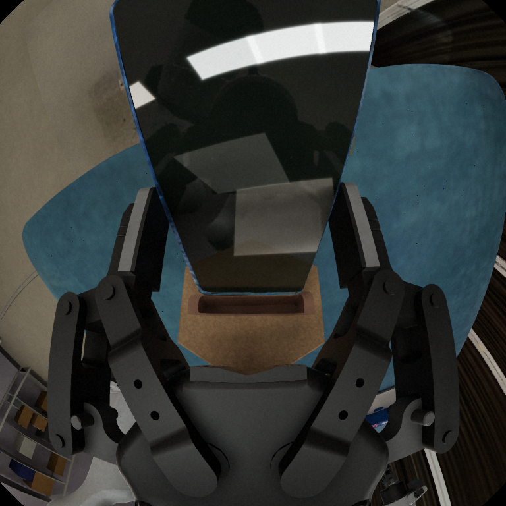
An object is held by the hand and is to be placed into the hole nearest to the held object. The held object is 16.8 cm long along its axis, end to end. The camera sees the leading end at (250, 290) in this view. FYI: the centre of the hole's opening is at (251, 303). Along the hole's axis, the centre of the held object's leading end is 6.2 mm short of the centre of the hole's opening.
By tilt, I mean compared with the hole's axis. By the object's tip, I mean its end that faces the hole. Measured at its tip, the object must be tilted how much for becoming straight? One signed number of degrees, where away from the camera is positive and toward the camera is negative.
+7.0°

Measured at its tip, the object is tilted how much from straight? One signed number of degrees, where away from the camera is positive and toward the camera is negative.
-7.0°

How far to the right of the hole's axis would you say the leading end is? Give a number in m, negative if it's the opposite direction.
-0.0003

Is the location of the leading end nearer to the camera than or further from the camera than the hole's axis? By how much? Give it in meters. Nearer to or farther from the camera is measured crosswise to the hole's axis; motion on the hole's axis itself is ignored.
further, 0.0081 m

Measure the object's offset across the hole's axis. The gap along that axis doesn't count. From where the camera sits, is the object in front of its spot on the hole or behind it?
behind
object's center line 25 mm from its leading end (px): (249, 272)
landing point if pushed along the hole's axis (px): (250, 293)
